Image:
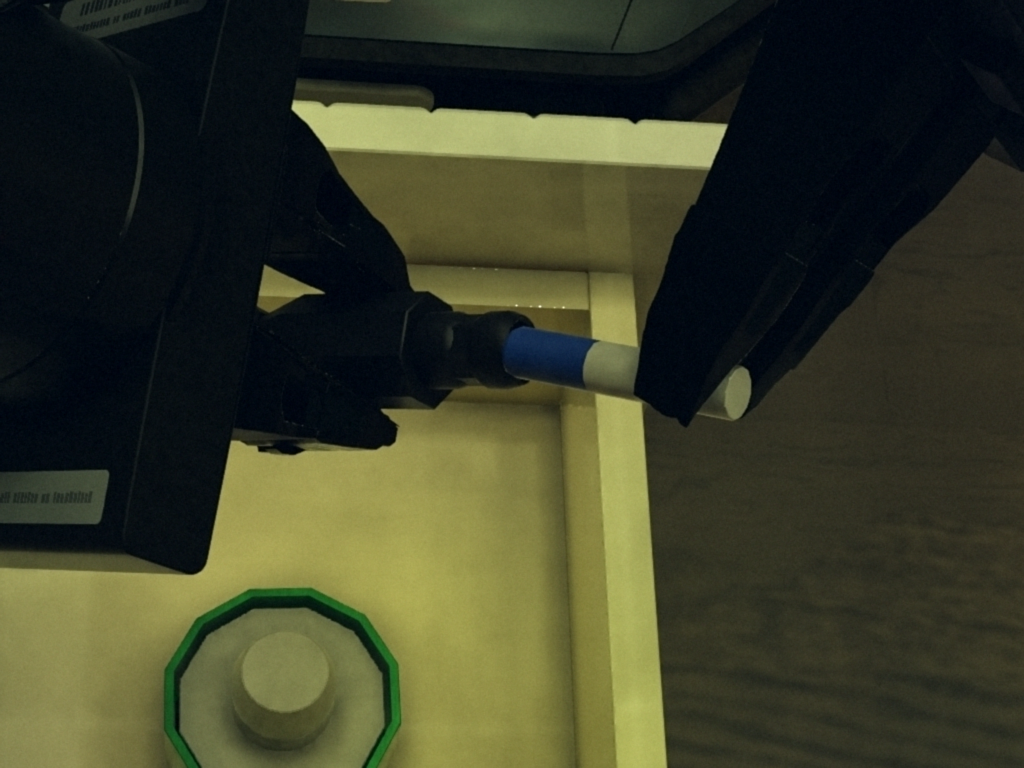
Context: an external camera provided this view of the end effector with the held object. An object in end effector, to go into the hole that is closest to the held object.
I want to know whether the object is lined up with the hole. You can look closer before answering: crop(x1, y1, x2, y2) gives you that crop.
crop(400, 230, 670, 500)
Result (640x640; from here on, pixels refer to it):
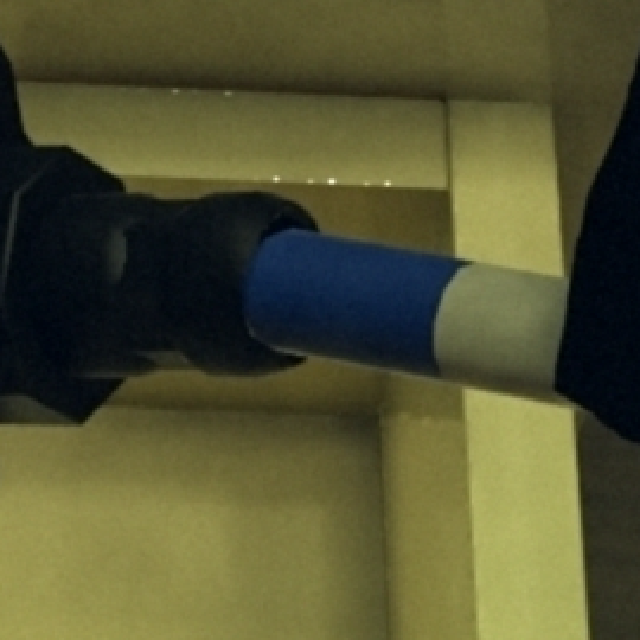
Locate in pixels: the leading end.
[270, 286]
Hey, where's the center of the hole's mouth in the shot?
[291, 285]
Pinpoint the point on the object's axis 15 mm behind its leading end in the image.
[443, 319]
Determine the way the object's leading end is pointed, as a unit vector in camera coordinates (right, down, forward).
[-0.82, -0.17, 0.54]
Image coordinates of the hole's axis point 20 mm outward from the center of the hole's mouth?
[531, 284]
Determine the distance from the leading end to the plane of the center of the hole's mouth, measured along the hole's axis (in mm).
2.4
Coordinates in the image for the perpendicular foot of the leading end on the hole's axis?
[318, 285]
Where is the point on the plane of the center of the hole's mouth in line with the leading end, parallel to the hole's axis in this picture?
[242, 286]
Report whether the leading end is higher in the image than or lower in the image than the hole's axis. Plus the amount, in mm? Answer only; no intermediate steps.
0.1 mm lower
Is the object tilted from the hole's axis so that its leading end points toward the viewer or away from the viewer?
away
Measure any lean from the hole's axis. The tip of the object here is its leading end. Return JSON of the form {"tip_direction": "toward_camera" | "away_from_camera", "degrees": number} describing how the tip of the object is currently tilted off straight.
{"tip_direction": "away_from_camera", "degrees": 4}
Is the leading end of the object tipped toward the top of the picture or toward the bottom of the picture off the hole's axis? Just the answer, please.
up
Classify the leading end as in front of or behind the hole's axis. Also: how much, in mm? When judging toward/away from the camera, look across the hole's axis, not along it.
7.2 mm in front
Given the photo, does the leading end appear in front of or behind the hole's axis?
in front
